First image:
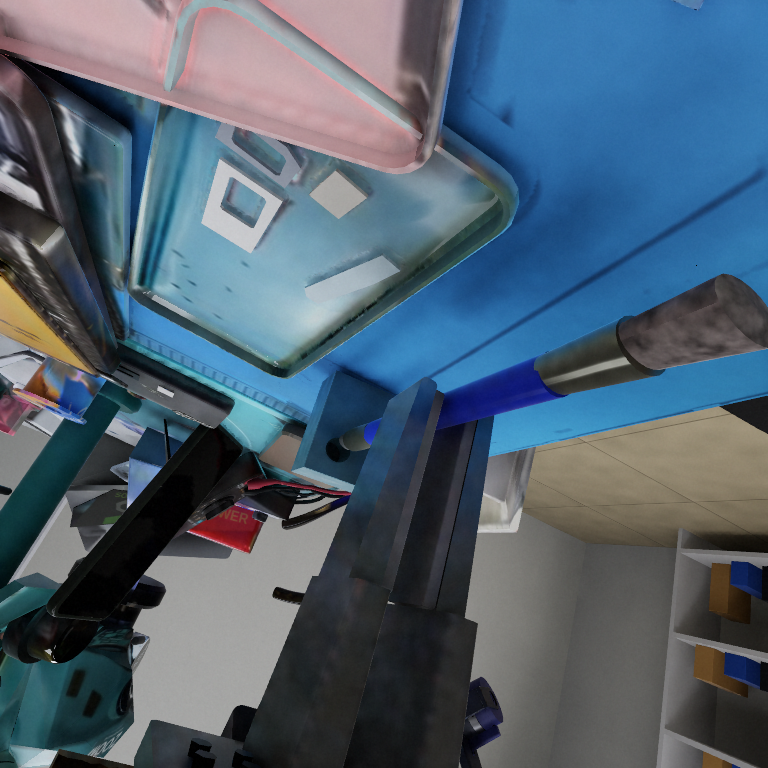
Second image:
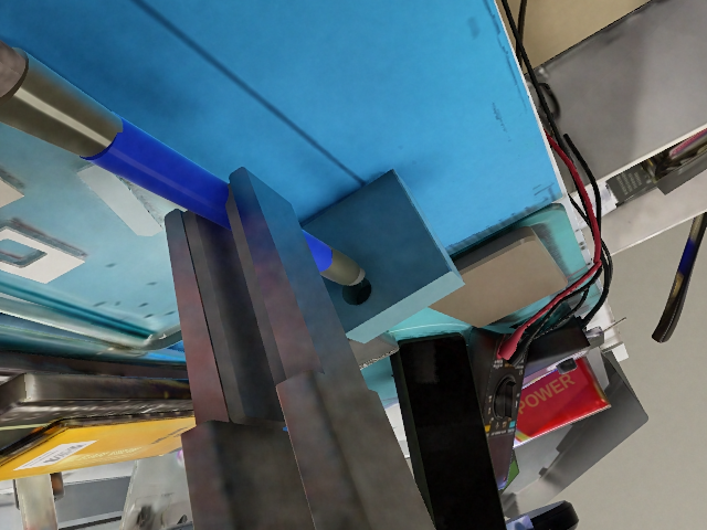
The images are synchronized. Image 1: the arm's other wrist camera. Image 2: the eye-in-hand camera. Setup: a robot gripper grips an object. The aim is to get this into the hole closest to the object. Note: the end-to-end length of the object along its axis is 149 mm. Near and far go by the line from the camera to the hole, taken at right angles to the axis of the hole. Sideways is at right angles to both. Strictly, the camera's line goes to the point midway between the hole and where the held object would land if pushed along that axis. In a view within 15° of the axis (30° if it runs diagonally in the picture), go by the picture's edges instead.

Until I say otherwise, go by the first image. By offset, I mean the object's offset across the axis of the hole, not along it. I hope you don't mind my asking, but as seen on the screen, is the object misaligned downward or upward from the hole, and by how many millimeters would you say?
Upward, 1.5 mm

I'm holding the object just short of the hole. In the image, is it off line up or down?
up

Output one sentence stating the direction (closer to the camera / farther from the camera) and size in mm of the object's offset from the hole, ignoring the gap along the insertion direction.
The object is 4.0 mm farther from the camera.
